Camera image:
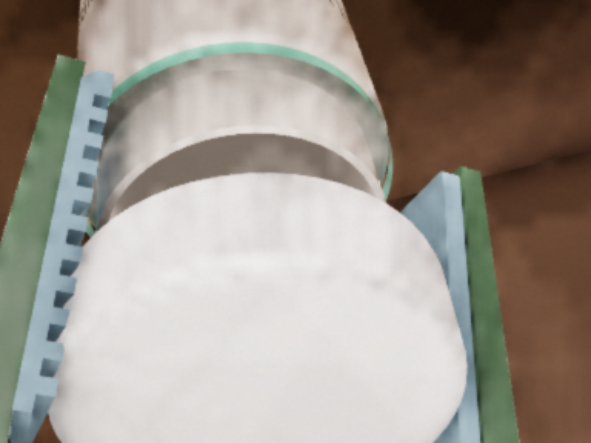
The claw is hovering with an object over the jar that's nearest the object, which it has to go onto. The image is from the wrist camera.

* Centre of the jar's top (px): (246, 242)
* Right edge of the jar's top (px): (389, 220)
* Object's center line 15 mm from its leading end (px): (262, 406)
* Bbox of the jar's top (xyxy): [96, 125, 388, 337]
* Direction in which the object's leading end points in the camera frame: [-0.11, -0.68, 0.73]
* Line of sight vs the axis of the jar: 45 deg

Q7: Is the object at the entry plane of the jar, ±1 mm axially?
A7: No
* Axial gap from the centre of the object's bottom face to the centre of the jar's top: 15.3 mm
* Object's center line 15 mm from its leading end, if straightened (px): (270, 406)
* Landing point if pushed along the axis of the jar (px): (243, 233)

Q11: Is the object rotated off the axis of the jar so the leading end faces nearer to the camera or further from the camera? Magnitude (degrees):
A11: Further, 1 deg

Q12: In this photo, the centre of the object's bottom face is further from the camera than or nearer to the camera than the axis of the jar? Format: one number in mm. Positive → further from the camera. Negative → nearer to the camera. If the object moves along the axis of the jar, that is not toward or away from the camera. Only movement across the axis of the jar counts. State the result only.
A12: -1.9

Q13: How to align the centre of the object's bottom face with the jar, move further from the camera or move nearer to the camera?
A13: Further

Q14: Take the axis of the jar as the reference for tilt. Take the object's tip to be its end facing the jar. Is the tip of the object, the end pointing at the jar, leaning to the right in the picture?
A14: Yes

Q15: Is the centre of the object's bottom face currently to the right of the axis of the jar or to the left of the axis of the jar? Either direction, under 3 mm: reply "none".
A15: none
